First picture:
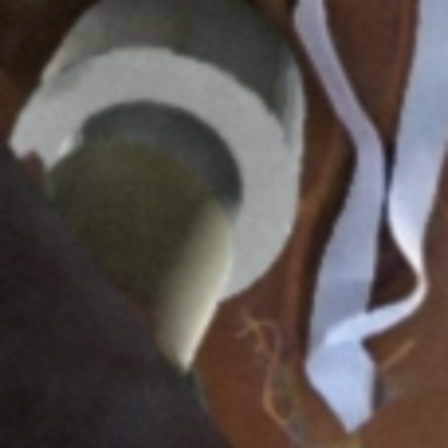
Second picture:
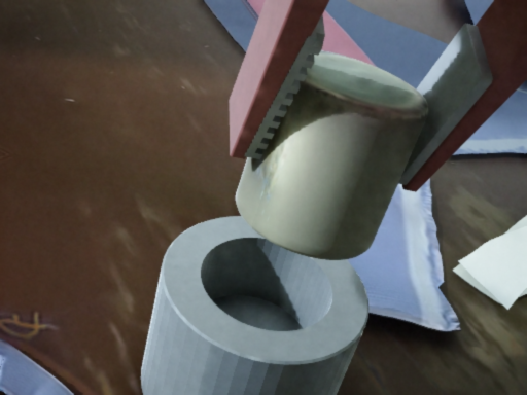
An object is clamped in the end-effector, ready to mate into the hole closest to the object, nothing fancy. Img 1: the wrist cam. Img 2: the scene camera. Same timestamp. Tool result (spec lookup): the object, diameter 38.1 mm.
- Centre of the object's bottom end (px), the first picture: [132, 232]
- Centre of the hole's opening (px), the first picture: [148, 188]
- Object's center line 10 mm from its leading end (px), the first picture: [115, 260]
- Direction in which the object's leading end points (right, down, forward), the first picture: [0.36, -0.48, 0.80]
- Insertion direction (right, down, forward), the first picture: [0.23, -0.50, 0.84]
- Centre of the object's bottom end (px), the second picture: [303, 220]
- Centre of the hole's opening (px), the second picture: [267, 281]
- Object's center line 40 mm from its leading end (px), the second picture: [354, 82]
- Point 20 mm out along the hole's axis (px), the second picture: [283, 227]
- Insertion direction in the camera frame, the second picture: [-0.22, 0.79, 0.57]
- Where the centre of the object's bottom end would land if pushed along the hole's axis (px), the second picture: [280, 291]
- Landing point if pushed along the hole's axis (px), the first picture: [154, 167]

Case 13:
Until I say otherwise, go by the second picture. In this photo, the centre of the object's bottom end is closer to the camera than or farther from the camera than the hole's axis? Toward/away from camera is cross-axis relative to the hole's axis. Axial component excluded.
Closer

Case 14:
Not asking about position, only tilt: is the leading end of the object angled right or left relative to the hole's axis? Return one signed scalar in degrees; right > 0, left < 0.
-3

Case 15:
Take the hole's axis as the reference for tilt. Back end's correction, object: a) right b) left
b

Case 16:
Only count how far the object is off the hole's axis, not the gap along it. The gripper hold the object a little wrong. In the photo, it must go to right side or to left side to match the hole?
Left side

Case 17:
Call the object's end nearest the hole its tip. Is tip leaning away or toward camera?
toward

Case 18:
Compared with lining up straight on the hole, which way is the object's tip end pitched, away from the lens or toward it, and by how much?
Toward the lens, 8°
